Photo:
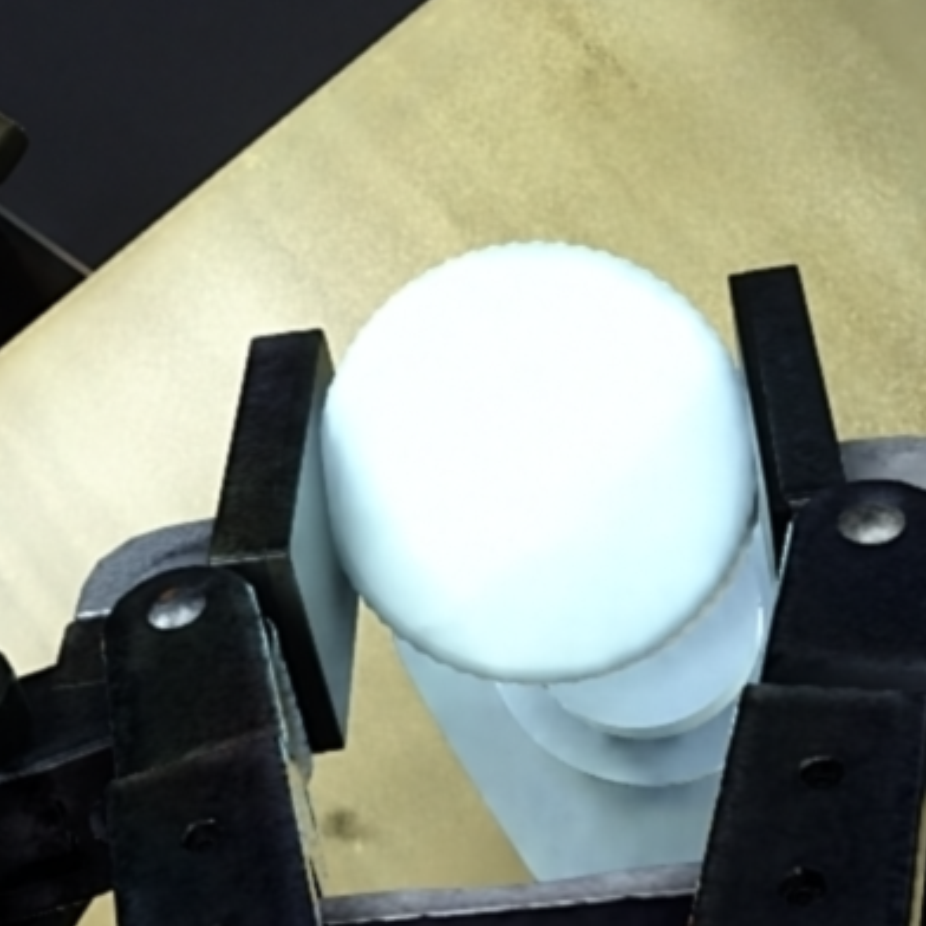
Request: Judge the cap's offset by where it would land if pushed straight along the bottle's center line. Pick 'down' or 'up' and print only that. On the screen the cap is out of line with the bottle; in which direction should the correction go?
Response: down
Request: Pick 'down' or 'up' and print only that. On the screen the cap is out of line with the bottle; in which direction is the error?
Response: up
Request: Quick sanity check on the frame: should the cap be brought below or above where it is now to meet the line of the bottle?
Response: Below
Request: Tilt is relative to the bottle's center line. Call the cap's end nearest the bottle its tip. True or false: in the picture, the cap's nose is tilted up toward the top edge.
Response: True
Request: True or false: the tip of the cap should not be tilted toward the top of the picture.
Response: True
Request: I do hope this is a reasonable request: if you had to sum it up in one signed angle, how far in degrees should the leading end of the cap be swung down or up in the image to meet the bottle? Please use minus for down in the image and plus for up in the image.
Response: -10.7°
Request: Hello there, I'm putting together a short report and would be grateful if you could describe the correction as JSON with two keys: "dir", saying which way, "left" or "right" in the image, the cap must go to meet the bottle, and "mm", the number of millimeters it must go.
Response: {"dir": "right", "mm": 4.5}
